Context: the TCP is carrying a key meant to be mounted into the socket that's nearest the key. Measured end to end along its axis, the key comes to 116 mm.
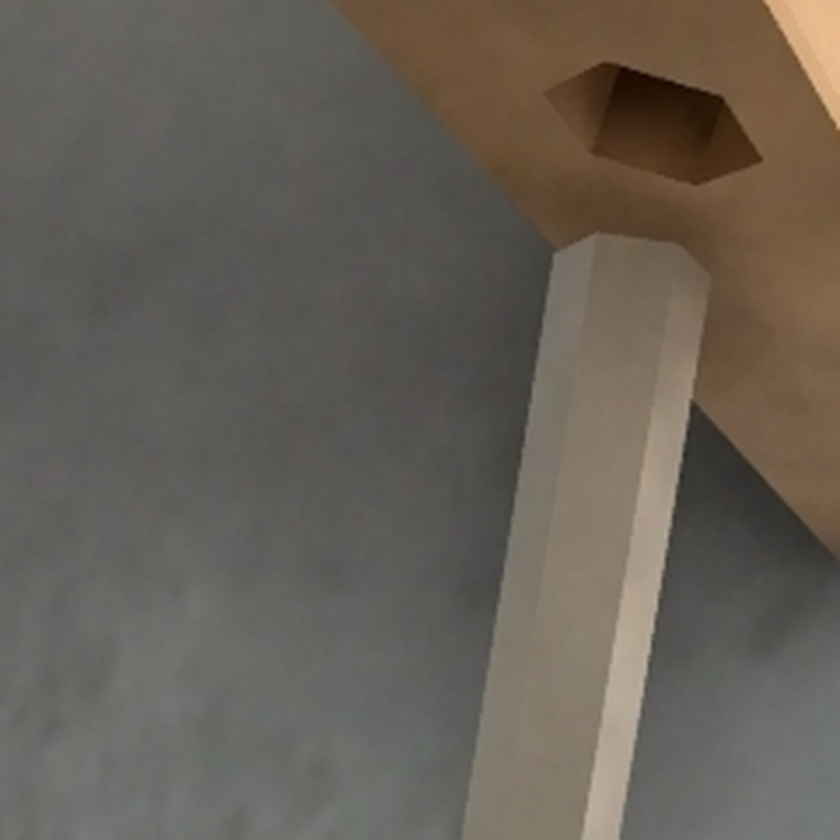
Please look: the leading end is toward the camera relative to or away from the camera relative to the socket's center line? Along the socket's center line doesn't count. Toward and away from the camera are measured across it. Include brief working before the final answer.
Leading end at [632, 264], socket at [653, 126]
Gap along the axis ≈ 1.9 mm
Pushed straight in, it lands at [645, 223]
Its miss has a component of 93.3 px away from the camera
Scale that way ≈ 10.22 px/mm
Offset = 93.3 / 10.22 = 9.1 mm
=> Away
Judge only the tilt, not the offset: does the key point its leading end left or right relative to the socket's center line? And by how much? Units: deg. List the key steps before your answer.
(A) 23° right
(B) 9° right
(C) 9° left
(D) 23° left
Leading end at [632, 264]
20 mm back along its center line: [562, 706]
If it were straight, that would be at [494, 689]
The difference has a component of 70.5 px right
At about 21.66 px/mm, that's 70.5 / 21.66 = 3.3 mm
Its back end leans asin(3.3 / 20) = 9° that way, so its leading end points left
=> C
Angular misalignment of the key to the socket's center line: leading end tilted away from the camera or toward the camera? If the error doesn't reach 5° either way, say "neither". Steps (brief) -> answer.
If it were straight, the key would be seen about 69° from end-on
It's seen about 70° from end-on
Its back end leans 70 - 69 = 1° away from the camera, so its leading end points toward the camera
=> neither
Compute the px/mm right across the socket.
24.9
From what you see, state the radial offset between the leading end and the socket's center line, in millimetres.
9.2 mm
